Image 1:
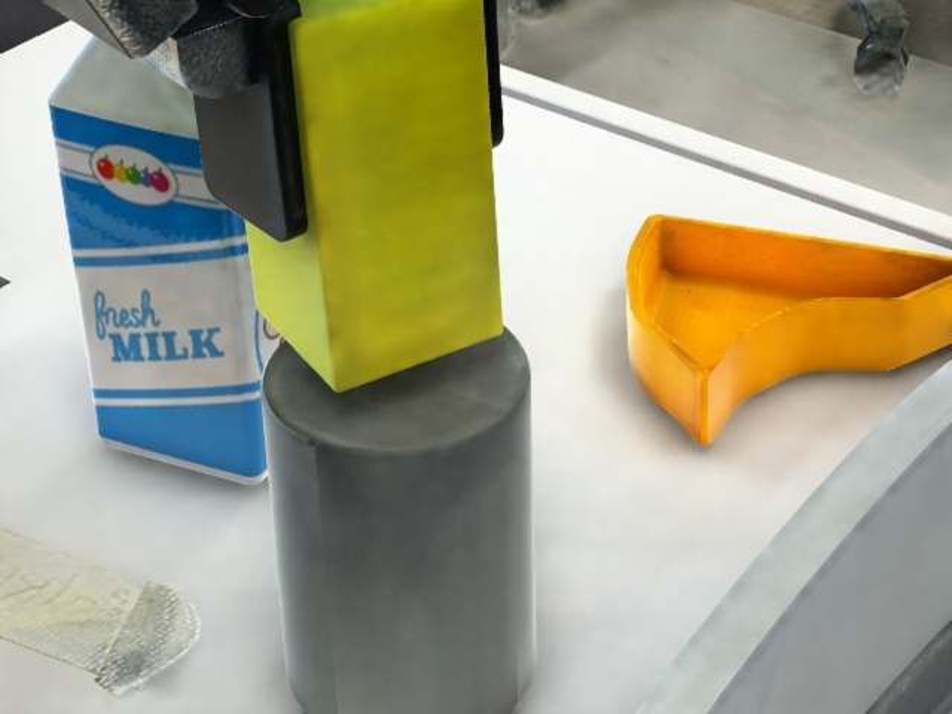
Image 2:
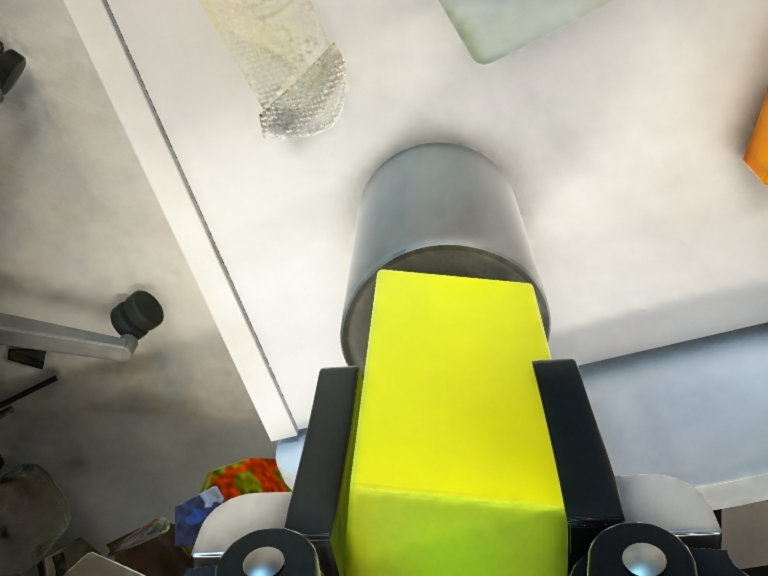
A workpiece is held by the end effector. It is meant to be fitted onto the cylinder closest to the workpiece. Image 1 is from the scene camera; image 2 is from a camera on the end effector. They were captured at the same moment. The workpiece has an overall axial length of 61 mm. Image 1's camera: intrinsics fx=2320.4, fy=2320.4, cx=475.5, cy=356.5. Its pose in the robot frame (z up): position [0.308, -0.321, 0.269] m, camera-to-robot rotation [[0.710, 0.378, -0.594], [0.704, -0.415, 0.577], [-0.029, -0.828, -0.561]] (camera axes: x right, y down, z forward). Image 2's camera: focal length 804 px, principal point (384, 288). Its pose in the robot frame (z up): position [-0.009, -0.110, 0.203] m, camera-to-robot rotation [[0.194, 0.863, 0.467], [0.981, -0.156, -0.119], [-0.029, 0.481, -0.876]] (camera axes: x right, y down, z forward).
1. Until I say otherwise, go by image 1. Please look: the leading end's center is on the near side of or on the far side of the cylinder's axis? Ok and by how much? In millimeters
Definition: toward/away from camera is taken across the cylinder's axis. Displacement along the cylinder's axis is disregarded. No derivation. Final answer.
far side, 3.1 mm
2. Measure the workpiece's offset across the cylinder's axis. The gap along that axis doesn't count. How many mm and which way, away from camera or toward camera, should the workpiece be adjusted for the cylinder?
3.1 mm toward the camera.
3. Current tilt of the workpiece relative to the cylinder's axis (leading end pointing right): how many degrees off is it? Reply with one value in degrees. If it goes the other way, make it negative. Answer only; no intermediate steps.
2
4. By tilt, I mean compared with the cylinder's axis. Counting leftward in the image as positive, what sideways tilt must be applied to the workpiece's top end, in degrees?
-2°
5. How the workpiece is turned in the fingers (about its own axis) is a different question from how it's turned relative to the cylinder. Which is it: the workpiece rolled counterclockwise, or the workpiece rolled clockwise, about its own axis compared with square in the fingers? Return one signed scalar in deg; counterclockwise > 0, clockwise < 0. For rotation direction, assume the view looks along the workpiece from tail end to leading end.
-10
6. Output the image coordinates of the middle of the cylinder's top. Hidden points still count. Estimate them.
(393, 372)
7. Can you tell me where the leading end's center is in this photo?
(378, 322)
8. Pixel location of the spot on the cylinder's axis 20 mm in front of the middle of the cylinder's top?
(387, 265)
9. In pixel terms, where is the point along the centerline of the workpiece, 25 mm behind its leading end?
(365, 184)
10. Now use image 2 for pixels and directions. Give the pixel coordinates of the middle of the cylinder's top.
(445, 335)
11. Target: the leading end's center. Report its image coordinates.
(446, 340)
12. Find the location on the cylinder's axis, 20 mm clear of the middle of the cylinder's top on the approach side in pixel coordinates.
(449, 393)
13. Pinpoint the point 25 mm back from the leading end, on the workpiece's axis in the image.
(449, 416)
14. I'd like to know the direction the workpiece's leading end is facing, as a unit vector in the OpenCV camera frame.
[0.05, -0.46, 0.89]
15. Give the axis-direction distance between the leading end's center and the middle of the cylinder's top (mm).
7.6 mm
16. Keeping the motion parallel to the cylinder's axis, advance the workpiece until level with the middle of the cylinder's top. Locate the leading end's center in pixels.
(445, 320)
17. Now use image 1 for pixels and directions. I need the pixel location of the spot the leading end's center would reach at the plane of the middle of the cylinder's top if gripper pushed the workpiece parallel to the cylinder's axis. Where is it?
(381, 362)
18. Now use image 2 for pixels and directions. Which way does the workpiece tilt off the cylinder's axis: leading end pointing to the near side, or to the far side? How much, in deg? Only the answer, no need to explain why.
far side, 1 degree
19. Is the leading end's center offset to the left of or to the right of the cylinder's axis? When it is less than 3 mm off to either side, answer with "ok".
ok
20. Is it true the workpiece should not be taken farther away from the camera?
No
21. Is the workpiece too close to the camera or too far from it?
Too close
